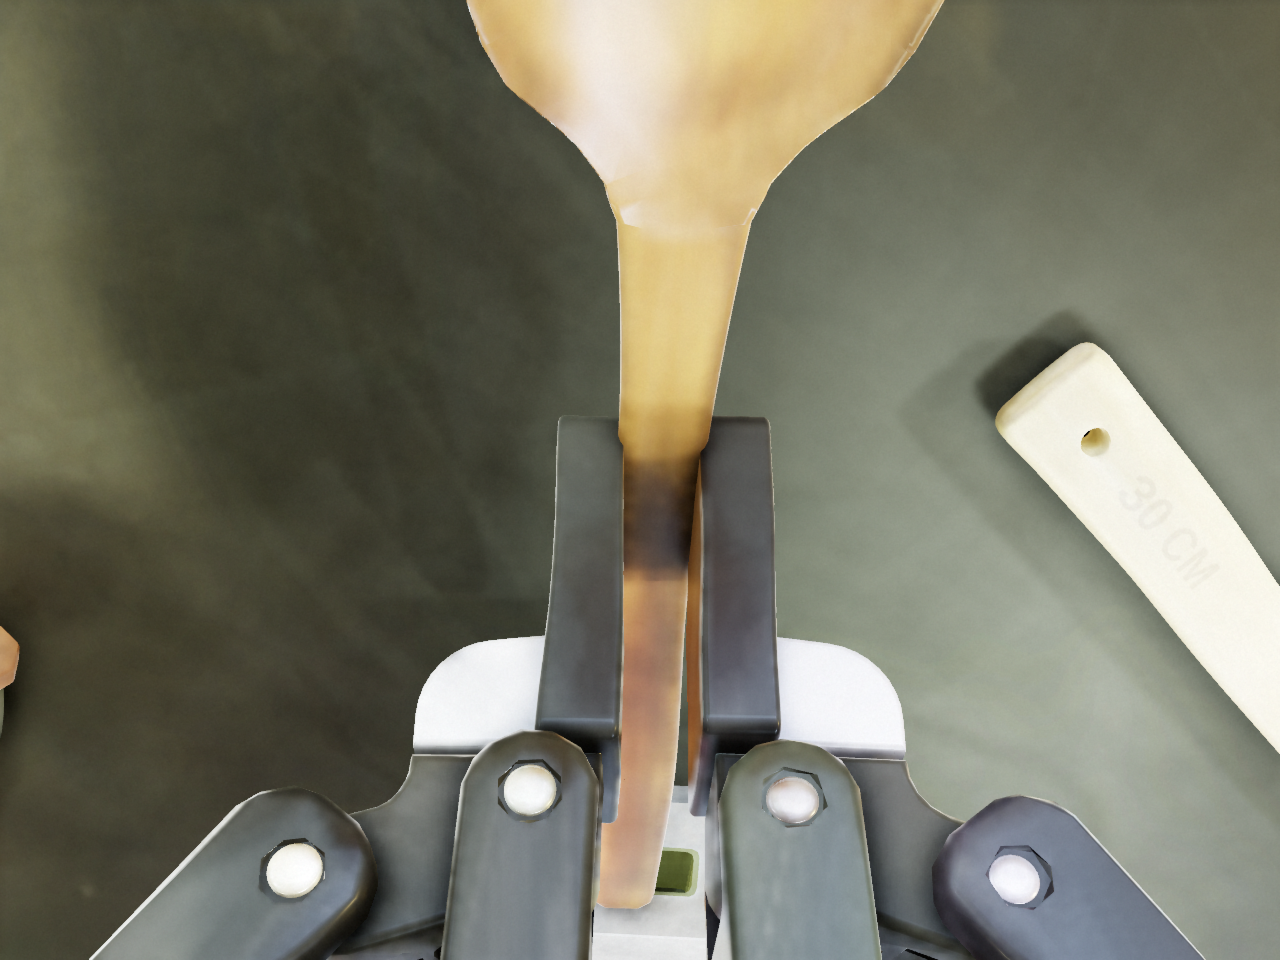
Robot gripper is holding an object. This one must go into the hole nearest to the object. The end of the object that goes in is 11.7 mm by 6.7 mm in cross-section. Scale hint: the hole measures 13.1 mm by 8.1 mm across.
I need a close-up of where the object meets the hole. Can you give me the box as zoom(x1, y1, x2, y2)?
zoom(490, 740, 710, 960)
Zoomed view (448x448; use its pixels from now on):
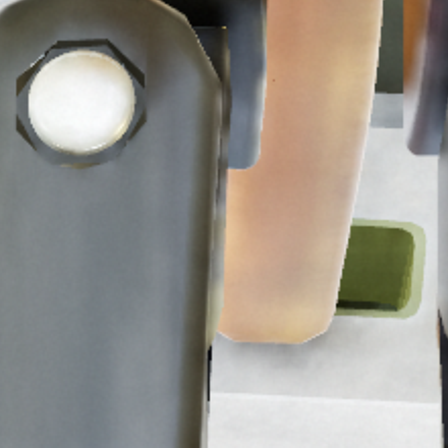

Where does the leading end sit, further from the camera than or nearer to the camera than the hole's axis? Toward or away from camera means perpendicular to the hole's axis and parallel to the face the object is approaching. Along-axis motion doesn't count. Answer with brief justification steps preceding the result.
Leading end at [270, 313], hole at [344, 266]
Gap along the axis ≈ 1.1 mm
Pushed straight in, it lands at [270, 317]
Its miss has a component of 60.8 px nearer to the camera
Scale that way ≈ 10.6 px/mm
Offset = 60.8 / 10.6 = 5.7 mm
Answer: nearer

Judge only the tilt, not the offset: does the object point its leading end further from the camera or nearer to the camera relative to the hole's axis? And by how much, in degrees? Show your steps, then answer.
If it were straight, the object would be seen about 21° from end-on
It's seen about 21° from end-on
Its tail end leans 21 - 21 = 0°
Answer: 0 deg

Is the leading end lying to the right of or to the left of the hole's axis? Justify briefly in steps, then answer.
Leading end at [270, 313], hole at [344, 266]
Gap along the axis ≈ 1.1 mm
Pushed straight in, it lands at [270, 317]
Its miss has a component of 67.3 px to the left
Scale that way ≈ 10.86 px/mm
Offset = 67.3 / 10.86 = 6.2 mm
Answer: left

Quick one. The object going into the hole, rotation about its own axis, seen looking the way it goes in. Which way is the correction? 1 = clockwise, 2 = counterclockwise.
1
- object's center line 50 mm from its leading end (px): [293, 64]
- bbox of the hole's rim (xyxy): [273, 221, 414, 311]
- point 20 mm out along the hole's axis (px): [357, 178]
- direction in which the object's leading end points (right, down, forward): [-0.04, 0.63, 0.78]
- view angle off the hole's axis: 22 deg
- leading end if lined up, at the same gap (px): [345, 262]
